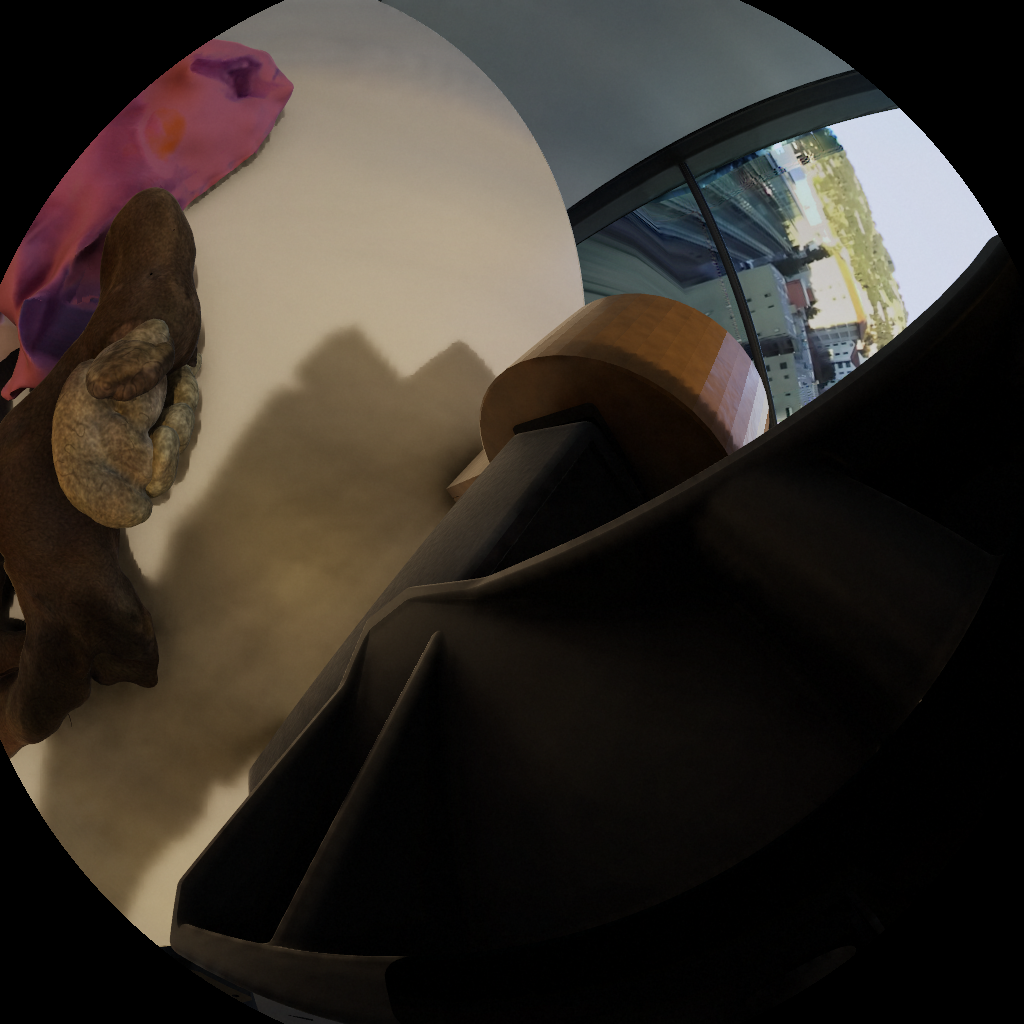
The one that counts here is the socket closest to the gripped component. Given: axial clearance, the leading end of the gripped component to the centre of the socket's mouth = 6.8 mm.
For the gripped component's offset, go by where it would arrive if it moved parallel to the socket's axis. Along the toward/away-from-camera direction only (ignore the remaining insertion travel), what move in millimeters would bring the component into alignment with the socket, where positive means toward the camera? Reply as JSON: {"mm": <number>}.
{"mm": -12}

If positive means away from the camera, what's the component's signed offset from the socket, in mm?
-12 mm

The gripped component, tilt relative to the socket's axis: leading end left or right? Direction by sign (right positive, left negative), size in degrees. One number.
0

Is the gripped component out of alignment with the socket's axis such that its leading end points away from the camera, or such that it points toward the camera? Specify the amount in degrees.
Toward, 6°

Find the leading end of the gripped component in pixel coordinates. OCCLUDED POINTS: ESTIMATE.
(600, 486)

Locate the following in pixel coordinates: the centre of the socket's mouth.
(597, 491)

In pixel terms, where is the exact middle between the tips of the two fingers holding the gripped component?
(452, 650)

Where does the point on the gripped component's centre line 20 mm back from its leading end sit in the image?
(563, 540)

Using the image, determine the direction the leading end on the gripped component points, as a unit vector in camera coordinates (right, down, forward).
[0.58, -0.74, 0.34]

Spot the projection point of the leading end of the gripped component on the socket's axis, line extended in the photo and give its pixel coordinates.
(587, 505)

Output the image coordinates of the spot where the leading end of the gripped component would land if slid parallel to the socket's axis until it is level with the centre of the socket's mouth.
(610, 471)

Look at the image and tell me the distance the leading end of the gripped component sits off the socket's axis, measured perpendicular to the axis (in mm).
12 mm
